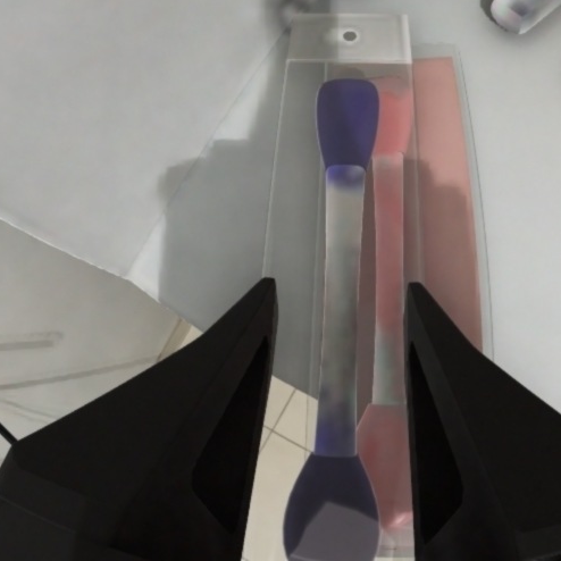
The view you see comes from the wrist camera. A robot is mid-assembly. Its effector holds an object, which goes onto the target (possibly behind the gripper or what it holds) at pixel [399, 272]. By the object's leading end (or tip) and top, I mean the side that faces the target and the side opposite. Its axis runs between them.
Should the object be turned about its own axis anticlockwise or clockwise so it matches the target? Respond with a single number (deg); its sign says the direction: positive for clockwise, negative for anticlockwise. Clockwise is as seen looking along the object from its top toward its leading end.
0
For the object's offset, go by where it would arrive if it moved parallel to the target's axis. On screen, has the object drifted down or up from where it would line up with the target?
Down
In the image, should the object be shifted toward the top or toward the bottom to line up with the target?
Toward the top
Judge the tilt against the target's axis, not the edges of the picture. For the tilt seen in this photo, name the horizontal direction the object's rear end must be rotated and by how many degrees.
Left, 8°
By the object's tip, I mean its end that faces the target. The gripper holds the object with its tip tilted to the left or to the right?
The tip is tilted to the left.
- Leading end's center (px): (343, 268)
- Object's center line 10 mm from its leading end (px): (342, 260)
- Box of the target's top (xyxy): [317, 70, 475, 511]
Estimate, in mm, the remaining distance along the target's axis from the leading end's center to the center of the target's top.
Hard to tell when looking along the axis: roughly 3 to 17 mm. A side view would settle it.
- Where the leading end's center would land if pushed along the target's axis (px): (349, 277)
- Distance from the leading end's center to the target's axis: 15.1 mm
